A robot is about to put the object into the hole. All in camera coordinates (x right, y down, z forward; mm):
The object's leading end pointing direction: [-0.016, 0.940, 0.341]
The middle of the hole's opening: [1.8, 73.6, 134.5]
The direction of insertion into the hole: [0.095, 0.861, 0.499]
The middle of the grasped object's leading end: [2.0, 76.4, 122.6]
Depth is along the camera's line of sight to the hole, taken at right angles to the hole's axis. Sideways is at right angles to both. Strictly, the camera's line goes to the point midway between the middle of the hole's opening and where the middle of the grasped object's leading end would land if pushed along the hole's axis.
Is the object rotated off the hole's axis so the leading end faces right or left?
left
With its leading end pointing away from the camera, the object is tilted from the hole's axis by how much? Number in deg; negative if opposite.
-9
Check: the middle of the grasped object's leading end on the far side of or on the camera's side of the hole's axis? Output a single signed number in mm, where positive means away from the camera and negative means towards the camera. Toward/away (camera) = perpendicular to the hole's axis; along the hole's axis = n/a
-11.6
